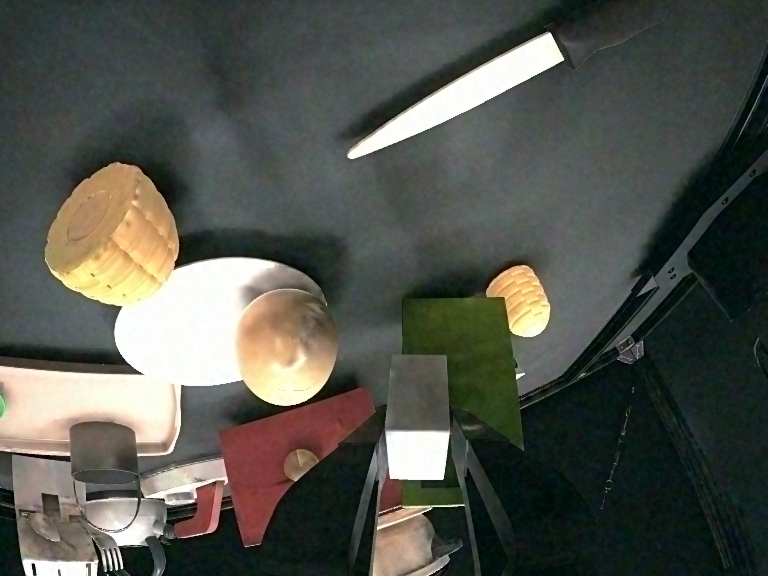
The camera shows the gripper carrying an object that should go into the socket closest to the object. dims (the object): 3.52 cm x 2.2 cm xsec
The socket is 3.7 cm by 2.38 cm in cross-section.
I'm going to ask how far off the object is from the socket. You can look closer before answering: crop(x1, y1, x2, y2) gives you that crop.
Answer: crop(330, 330, 520, 520)
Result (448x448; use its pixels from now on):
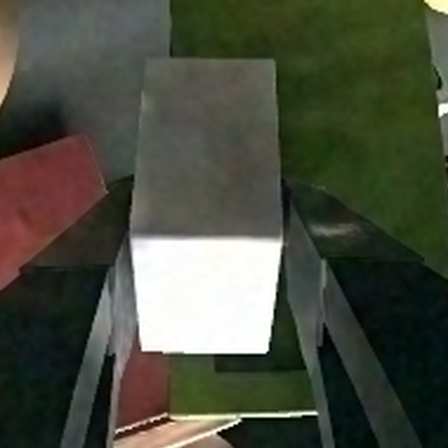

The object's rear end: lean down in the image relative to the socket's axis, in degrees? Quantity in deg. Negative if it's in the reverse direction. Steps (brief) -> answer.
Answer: Leading end at (207, 268)
30 mm back along its center line: (208, 165)
If it were straight, that would be at (212, 232)
The difference has a component of 70.7 px up in the image
At about 6.43 px/mm, that's 70.7 / 6.43 = 11.0 mm
Its rear end leans asin(11.0 / 30) = 22° that way, so its leading end points down in the image
=> -22

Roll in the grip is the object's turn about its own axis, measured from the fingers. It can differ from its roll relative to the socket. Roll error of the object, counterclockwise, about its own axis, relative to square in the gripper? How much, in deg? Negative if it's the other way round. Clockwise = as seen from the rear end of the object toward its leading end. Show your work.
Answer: Across its leading end, its midline runs from (148, 266) to (266, 268)
Square in the fingers, that would run from (148, 268) to (266, 266)
So it's rolled about 2° clockwise
=> -2

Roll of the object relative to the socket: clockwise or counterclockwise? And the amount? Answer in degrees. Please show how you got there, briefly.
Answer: Across its leading end, its midline runs from (148, 266) to (266, 268)
Matched to the socket, that would run from (148, 268) to (266, 266)
So it's rolled about 2° clockwise
=> clockwise, 2°

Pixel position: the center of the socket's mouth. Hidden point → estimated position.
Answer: (272, 278)

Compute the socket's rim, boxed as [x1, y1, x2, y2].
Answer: [210, 186, 336, 373]

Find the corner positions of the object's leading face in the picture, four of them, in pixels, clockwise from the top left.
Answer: (154, 188), (264, 190), (267, 356), (141, 354)

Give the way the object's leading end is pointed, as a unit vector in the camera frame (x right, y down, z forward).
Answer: [0.06, 0.82, 0.57]

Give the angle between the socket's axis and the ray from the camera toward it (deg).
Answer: 11°

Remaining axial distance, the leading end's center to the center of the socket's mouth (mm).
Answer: Unclear when looking along the axis: probably 3 to 22 mm. A look from the side would settle it.

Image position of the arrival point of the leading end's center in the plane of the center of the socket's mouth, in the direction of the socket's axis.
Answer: (205, 282)
